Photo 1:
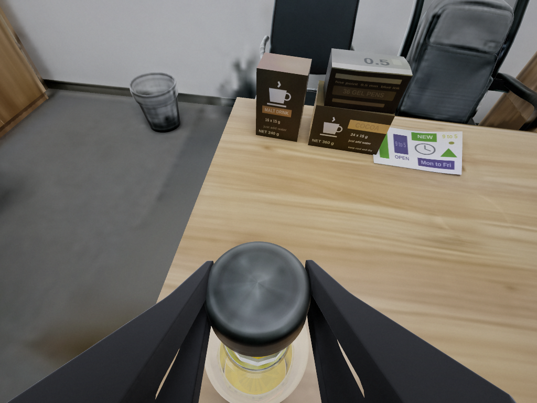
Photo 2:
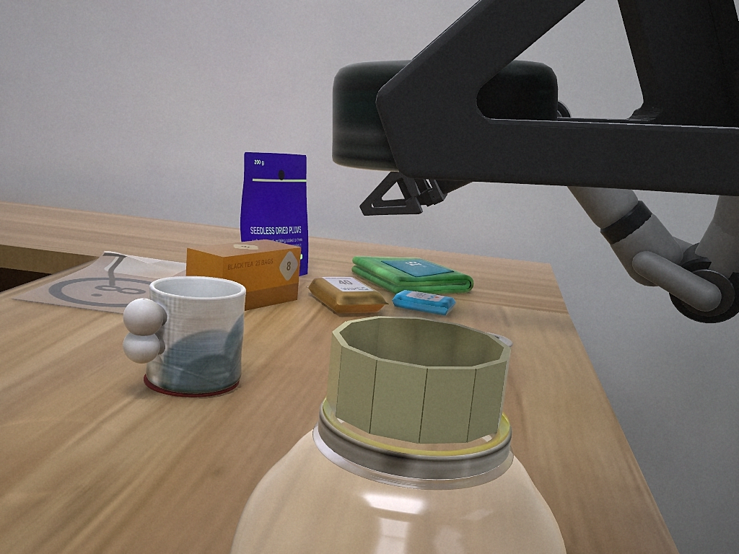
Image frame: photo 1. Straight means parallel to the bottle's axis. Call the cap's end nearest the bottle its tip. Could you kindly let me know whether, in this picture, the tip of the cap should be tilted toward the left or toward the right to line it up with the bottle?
The tip should be tilted toward the left.
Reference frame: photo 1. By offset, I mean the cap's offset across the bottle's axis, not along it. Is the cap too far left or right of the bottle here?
left
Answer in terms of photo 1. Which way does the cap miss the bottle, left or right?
left
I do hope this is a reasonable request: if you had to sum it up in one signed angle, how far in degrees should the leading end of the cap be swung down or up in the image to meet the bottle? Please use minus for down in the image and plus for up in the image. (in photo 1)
+5.3°
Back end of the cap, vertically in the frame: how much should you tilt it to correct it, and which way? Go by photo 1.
5.3°, down
